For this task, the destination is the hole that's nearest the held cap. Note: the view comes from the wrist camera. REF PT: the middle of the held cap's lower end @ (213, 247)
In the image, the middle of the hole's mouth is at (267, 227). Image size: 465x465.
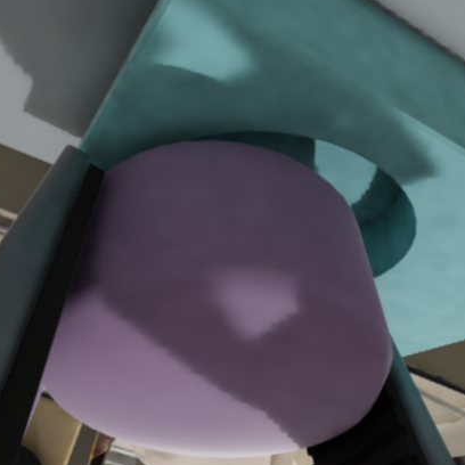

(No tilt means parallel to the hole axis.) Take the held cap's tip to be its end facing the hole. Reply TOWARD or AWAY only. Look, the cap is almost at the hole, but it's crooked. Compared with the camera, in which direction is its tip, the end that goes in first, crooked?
AWAY
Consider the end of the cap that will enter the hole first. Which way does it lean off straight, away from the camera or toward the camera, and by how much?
Away from the camera, 10°
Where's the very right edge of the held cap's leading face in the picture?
(354, 258)
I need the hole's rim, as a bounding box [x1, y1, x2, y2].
[134, 131, 416, 293]
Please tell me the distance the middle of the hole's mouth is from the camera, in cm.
9.7 cm
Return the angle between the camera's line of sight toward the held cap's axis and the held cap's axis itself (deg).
51°
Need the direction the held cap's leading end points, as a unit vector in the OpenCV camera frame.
[0.05, -0.57, 0.82]
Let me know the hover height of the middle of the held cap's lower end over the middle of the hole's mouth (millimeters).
6.8 mm
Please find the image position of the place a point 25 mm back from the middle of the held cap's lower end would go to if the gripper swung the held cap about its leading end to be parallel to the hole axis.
(188, 387)
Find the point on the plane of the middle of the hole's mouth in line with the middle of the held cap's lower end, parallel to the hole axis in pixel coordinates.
(219, 218)
